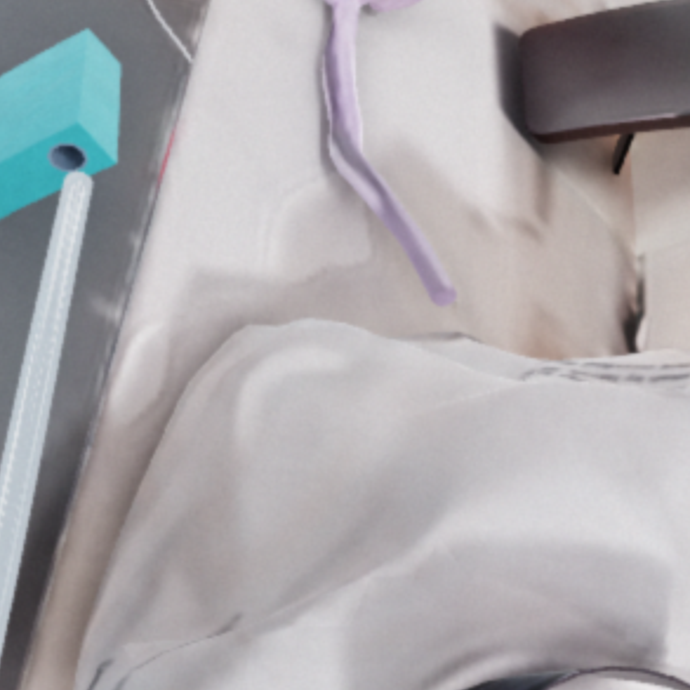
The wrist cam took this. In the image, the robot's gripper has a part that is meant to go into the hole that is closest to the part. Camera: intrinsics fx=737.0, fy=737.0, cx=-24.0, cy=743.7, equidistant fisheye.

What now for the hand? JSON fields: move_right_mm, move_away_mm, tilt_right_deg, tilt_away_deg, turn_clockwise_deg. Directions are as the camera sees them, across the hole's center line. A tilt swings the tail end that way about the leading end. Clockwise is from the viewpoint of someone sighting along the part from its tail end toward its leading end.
{"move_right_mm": -3.3, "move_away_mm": -5.2, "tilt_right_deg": 3, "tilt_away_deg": 1, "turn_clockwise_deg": 0}
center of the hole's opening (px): (67, 157)
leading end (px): (79, 177)
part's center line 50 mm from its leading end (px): (50, 316)
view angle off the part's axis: 38°
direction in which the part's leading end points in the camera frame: [0.19, -0.97, 0.13]
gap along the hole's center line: 1.1 mm
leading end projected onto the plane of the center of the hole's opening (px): (79, 174)
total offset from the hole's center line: 6.1 mm
